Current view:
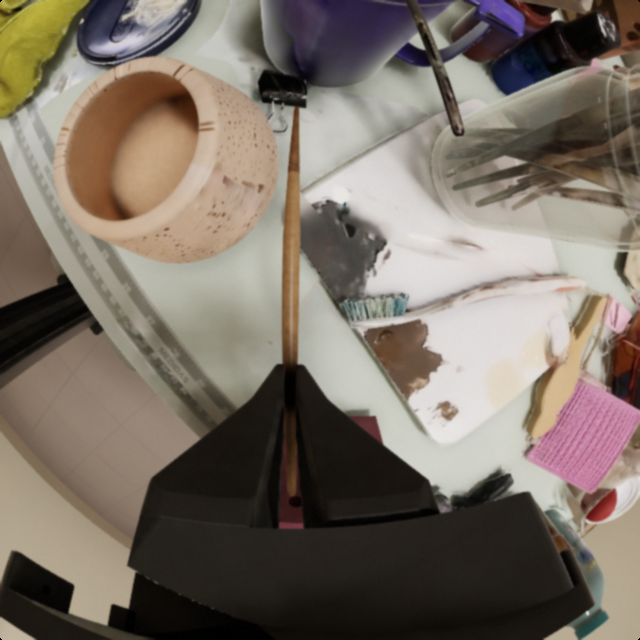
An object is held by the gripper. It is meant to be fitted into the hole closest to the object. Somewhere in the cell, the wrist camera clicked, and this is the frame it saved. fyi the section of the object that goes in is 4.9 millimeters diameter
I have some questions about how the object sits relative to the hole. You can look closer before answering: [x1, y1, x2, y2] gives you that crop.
[250, 440, 350, 540]
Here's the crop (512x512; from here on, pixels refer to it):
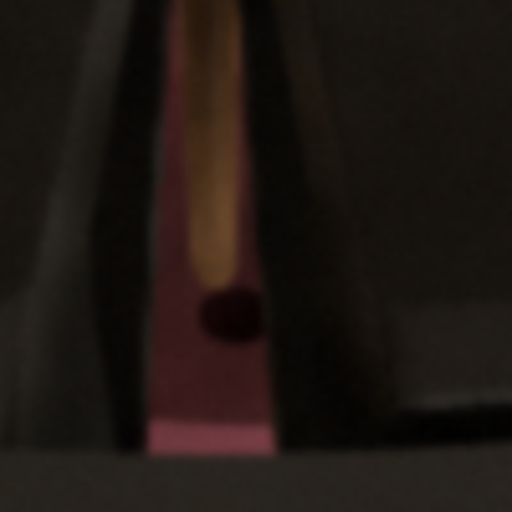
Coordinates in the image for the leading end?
(215, 280)
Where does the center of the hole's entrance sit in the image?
(236, 315)
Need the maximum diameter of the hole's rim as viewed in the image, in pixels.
77 px
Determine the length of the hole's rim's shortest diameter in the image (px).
56 px
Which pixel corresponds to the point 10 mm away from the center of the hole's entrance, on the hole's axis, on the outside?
(234, 246)
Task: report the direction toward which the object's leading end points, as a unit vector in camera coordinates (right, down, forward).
[-0.02, 0.99, 0.13]
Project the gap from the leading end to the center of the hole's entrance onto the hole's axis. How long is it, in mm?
5 mm
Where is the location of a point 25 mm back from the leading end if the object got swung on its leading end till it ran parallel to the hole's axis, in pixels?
(207, 83)
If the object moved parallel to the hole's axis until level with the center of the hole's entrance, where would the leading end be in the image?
(216, 314)
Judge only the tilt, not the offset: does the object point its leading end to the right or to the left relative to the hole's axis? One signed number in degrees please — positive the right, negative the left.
-1
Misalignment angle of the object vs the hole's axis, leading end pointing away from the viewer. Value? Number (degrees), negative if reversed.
-10
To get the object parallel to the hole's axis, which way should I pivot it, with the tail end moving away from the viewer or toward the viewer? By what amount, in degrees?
Toward, 10°
